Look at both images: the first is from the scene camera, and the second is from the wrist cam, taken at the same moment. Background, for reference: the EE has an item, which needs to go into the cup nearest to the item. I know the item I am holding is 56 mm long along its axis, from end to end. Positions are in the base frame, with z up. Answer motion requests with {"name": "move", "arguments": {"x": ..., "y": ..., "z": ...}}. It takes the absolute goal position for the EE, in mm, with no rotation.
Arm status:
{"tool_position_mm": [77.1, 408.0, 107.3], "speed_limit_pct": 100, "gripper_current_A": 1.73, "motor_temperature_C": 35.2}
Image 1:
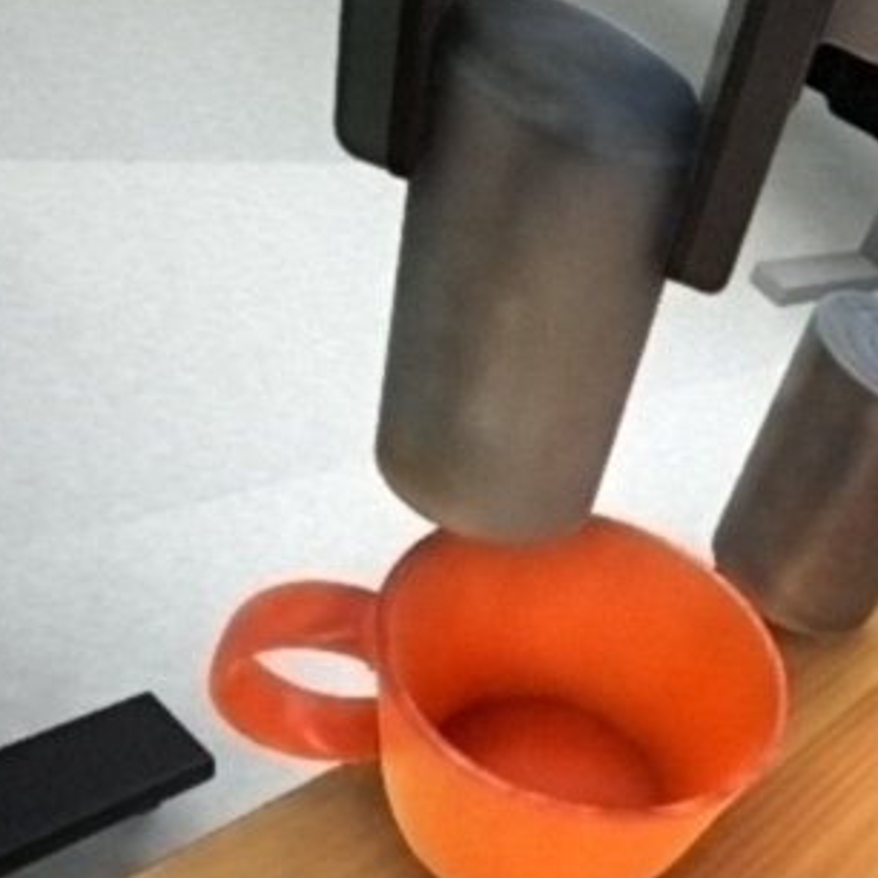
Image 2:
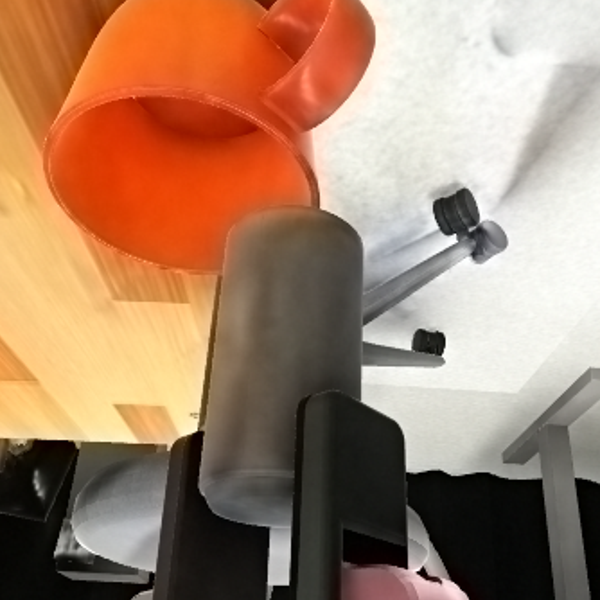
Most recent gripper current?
1.73 A
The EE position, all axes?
[77.1, 408.0, 107.3]
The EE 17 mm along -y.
{"name": "move", "arguments": {"x": 77.1, "y": 391.0, "z": 107.3}}
